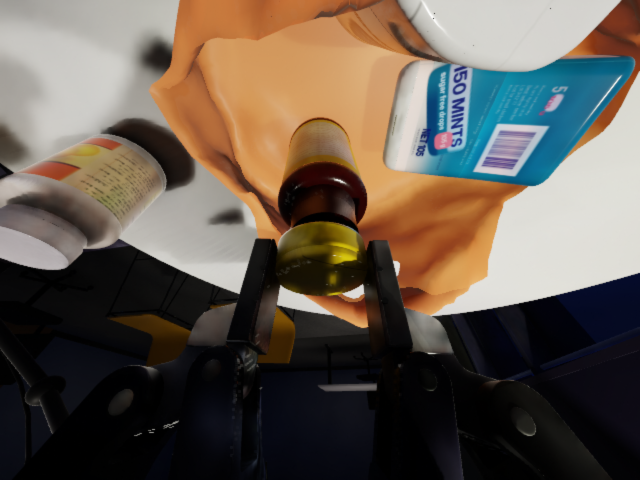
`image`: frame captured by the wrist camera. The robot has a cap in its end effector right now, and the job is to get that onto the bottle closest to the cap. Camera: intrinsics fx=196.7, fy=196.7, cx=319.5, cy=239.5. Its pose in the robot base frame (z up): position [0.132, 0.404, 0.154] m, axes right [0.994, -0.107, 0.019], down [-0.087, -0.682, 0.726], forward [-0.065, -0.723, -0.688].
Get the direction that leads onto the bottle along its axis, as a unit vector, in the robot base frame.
[0.00, 0.00, -1.00]
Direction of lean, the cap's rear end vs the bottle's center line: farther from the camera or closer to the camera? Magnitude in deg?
Farther, 7°
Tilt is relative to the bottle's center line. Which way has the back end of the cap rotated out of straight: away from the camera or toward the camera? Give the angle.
Away from the camera, 7°
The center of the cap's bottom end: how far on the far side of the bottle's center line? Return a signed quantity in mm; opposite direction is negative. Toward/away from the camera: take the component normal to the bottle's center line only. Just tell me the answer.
2.6
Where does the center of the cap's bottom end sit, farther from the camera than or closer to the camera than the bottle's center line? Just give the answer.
Farther
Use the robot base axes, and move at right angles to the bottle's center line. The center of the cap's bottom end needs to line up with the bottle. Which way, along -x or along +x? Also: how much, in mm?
+x, 1.9 mm
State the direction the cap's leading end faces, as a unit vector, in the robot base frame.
[0.02, 0.12, -0.99]
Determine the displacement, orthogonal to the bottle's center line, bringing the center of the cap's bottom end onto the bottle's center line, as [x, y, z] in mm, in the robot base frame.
[1.9, 2.5, 0.0]
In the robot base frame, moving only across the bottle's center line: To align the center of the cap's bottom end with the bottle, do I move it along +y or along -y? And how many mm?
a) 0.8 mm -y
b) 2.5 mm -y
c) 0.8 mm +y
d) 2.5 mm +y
d
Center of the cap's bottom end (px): (321, 250)
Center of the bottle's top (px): (324, 239)
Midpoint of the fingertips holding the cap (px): (322, 251)
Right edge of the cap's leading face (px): (363, 249)
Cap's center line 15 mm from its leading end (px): (321, 279)
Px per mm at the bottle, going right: 2.1
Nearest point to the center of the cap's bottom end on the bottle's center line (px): (324, 246)
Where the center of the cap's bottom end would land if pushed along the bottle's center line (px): (320, 243)
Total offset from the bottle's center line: 3.1 mm
